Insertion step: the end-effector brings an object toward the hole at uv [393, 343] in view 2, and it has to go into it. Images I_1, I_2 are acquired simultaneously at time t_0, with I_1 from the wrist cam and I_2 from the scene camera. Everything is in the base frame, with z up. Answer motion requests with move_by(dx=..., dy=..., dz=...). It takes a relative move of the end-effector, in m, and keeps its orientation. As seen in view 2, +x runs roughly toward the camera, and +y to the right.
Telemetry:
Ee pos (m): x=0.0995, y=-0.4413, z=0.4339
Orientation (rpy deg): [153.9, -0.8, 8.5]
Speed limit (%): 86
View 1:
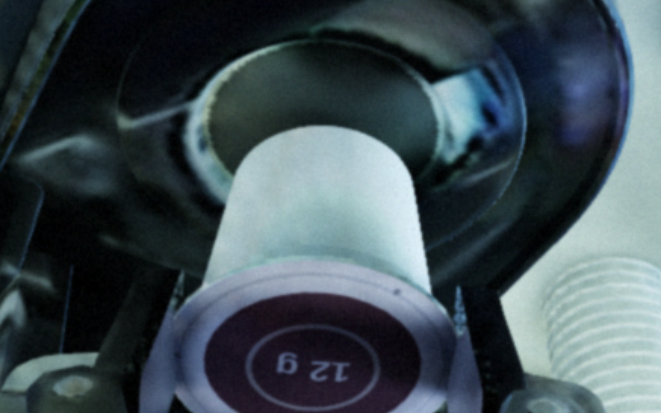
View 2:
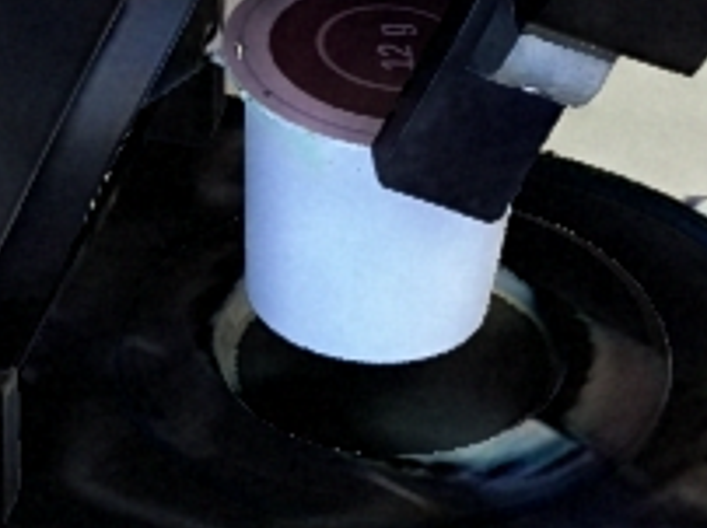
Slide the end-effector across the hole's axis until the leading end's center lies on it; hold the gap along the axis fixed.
move_by(dx=-0.0014, dy=0.0043, dz=0.0000)
